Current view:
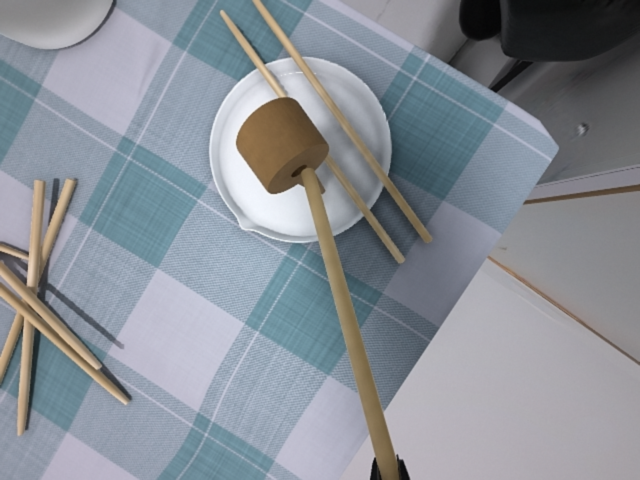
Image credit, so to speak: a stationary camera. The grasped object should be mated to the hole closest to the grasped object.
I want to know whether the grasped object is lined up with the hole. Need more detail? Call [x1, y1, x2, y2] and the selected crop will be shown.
[250, 130, 350, 230]
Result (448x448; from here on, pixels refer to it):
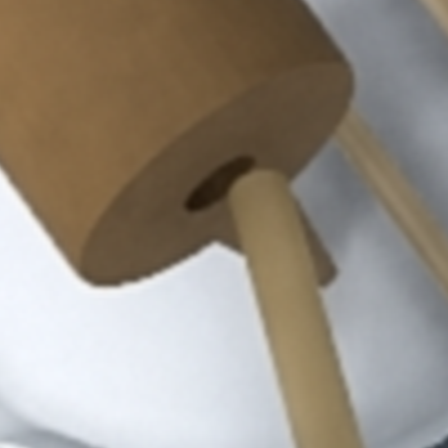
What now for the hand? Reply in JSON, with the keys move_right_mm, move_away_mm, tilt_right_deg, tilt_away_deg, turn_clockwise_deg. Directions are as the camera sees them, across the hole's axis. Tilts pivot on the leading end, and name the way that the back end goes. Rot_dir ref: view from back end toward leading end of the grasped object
{"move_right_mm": -2.4, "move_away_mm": 0.7, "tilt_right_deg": 18, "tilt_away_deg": 19, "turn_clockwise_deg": 0}
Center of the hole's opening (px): (219, 184)
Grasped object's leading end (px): (257, 184)
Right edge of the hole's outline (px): (254, 157)
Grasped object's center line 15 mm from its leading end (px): (303, 350)
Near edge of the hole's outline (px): (211, 173)
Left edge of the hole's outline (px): (185, 211)
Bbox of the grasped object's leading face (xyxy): [227, 165, 287, 203]
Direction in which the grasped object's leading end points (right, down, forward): [-0.25, -0.93, 0.26]
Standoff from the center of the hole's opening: 2 mm
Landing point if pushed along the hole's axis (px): (242, 163)
